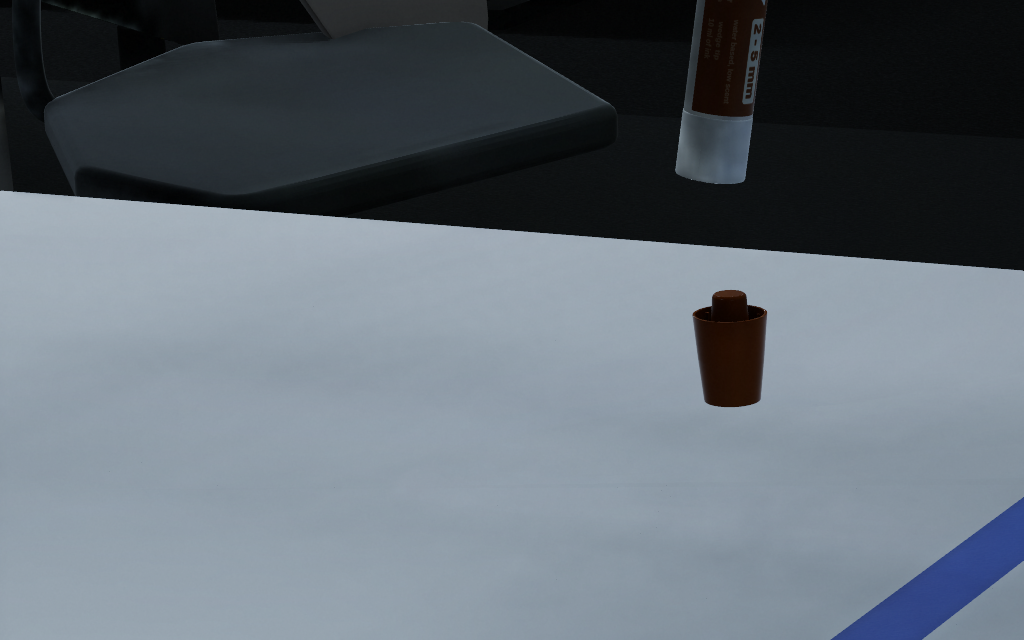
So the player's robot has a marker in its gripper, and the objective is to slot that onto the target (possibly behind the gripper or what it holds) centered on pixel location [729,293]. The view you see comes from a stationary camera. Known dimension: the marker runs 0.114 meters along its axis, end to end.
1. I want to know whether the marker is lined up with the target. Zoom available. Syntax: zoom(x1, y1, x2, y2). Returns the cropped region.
zoom(500, 40, 870, 410)
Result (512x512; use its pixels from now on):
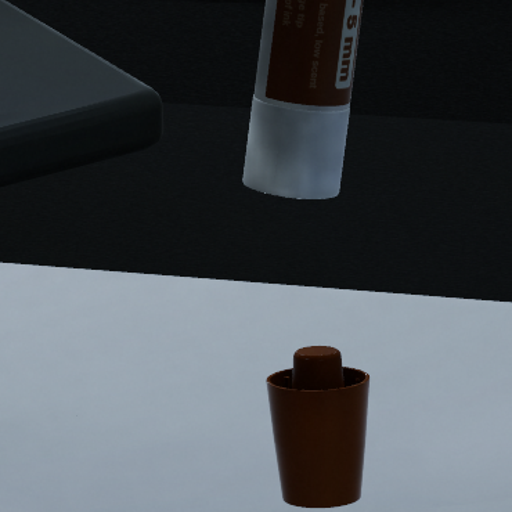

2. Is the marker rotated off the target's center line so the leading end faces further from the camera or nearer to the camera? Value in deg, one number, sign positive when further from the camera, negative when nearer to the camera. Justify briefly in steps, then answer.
If it were straight, the marker would be seen about 78° from end-on
It's seen about 78° from end-on
Its top leans 78 - 78 = 0°
=> 0

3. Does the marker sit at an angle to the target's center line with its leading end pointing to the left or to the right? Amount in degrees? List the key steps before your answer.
Leading end at (290, 188)
30 mm back along its center line: (311, 27)
If it were straight, that would be at (285, 26)
The difference has a component of 25.7 px to the right
At about 5.54 px/mm, that's 25.7 / 5.54 = 4.6 mm
Its top leans asin(4.6 / 30) = 9° that way, so its leading end points to the left
=> 9 deg left

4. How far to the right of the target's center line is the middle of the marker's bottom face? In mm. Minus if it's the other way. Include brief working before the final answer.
Leading end at (290, 188), target at (317, 350)
Gap along the axis ≈ 31.4 mm
Pushed straight on, it lands at (296, 355)
Its miss has a component of 21.1 px to the left
Scale that way ≈ 5.44 px/mm
Offset = 21.1 / 5.44 = 3.9 mm
=> -3.9

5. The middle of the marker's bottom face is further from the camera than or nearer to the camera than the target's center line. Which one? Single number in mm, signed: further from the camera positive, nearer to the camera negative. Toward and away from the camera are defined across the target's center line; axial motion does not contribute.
-3.4
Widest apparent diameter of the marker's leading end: 97 px
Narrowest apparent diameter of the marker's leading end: 20 px
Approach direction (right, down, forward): [0.04, 0.97, 0.25]
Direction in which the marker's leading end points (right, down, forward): [-0.11, 0.96, 0.24]
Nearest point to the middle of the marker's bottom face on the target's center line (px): (311, 183)
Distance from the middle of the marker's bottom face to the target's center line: 5.2 mm
